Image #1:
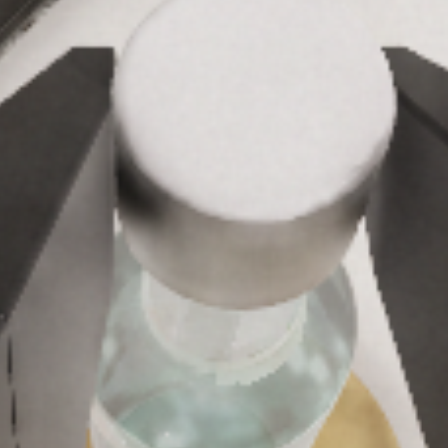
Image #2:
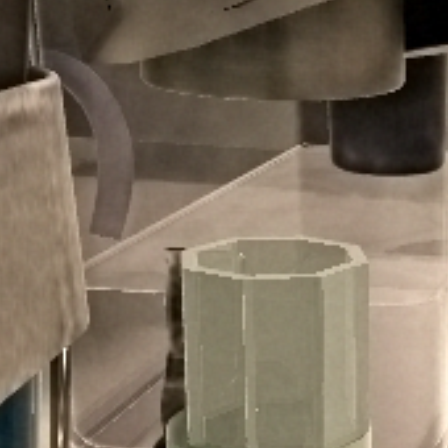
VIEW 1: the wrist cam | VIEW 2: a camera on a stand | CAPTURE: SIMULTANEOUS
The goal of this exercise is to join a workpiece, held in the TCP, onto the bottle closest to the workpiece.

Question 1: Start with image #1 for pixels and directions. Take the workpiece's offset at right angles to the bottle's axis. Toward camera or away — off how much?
3 mm toward the camera.

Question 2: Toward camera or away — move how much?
3 mm away from the camera.
